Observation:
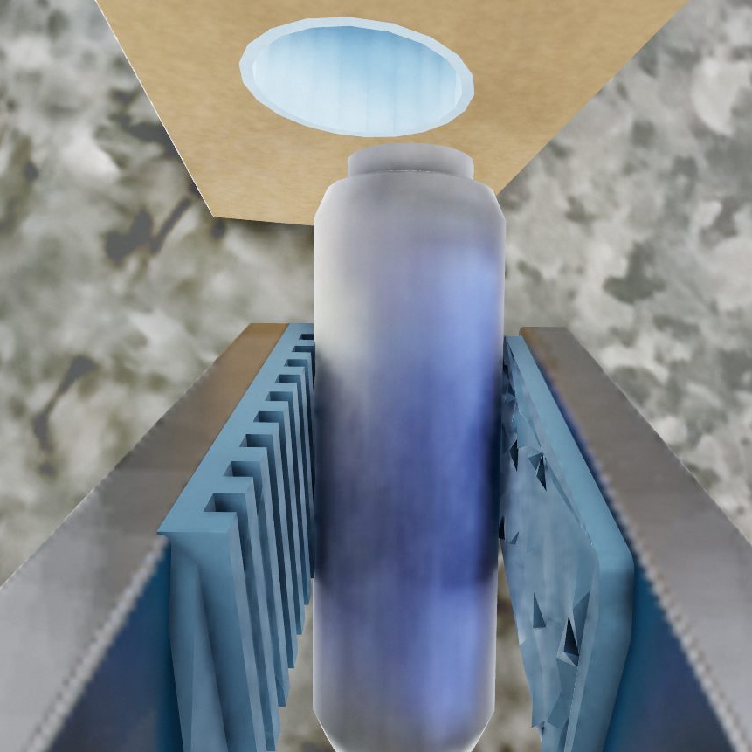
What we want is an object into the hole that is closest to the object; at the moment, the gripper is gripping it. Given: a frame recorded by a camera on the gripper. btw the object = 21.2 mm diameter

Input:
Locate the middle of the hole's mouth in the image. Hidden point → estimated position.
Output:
[359, 88]
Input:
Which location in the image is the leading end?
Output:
[410, 164]
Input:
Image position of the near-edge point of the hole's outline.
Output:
[355, 26]
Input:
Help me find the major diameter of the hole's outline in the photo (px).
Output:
211 px
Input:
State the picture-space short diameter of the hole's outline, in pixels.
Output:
104 px
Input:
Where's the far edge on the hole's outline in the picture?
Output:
[361, 132]
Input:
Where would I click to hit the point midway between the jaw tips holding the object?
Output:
[407, 416]
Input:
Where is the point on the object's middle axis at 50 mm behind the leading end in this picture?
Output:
[405, 602]
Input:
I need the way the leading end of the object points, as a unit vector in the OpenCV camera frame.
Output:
[0.01, -1.00, -0.07]
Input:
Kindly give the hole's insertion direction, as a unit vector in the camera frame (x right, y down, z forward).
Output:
[0.04, -1.00, 0.00]
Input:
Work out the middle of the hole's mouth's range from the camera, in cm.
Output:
7.5 cm
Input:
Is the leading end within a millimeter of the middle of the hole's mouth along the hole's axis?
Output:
no
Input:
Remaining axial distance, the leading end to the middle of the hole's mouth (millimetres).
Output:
8.0 mm
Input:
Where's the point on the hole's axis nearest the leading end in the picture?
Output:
[356, 160]
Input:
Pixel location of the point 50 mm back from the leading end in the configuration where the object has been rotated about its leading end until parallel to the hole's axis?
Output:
[392, 613]
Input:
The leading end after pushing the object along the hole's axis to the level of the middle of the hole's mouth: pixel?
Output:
[413, 92]
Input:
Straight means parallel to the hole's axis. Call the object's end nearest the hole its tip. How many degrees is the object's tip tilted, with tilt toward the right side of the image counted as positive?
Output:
-2°
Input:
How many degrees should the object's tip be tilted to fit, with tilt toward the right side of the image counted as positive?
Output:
2°
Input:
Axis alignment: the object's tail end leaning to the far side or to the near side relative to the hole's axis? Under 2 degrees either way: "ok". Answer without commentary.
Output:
far side
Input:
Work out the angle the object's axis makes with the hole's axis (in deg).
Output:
4 degrees
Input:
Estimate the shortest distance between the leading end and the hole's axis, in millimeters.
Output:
6.1 mm
